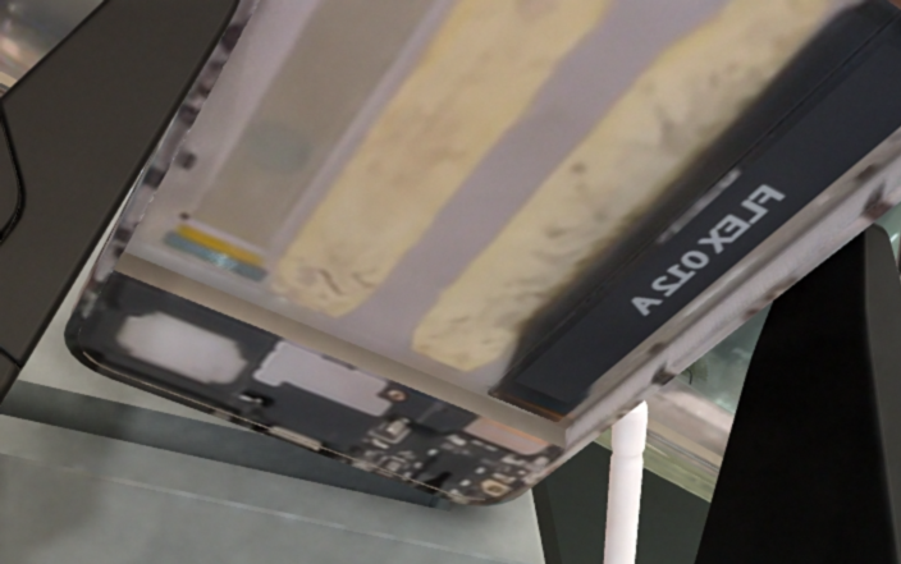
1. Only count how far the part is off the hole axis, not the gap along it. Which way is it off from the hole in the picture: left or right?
Right
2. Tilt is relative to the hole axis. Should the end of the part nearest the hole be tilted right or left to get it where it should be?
right
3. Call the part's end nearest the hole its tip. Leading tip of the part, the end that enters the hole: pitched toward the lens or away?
Away
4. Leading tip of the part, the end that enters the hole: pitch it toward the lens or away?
Toward the lens
